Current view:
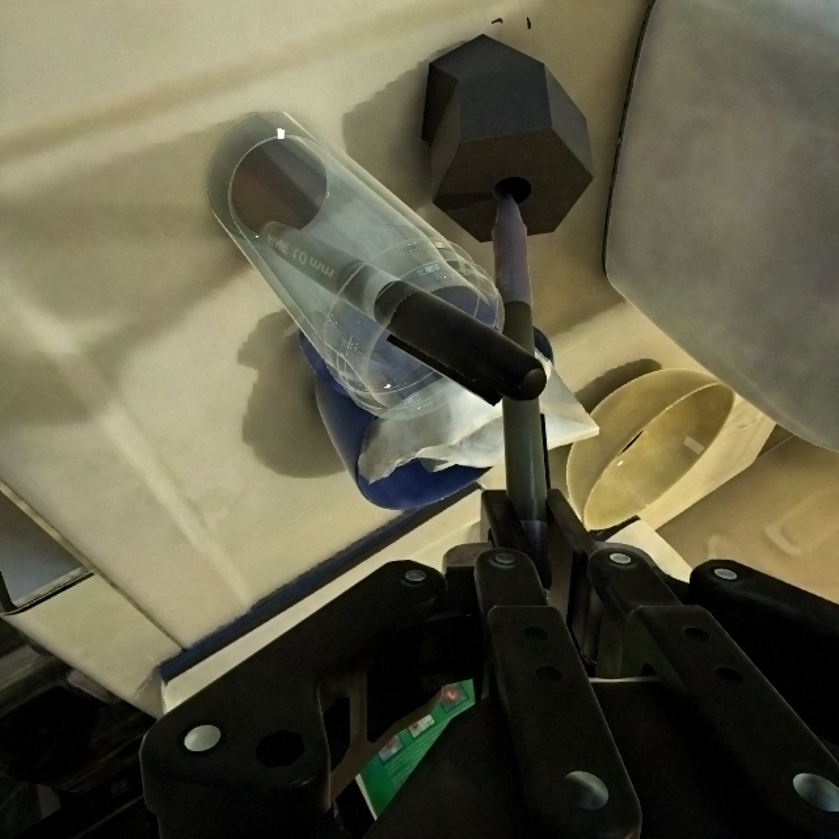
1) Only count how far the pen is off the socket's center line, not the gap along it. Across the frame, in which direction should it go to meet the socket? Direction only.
right

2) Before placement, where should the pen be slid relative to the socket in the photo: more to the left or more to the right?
It should be slid more to the right.

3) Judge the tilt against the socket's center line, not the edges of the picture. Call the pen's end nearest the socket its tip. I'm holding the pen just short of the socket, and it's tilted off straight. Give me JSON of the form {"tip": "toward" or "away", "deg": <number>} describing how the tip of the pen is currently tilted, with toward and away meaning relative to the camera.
{"tip": "away", "deg": 3}

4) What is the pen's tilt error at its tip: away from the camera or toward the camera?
The tip is off by 3° away from the camera.
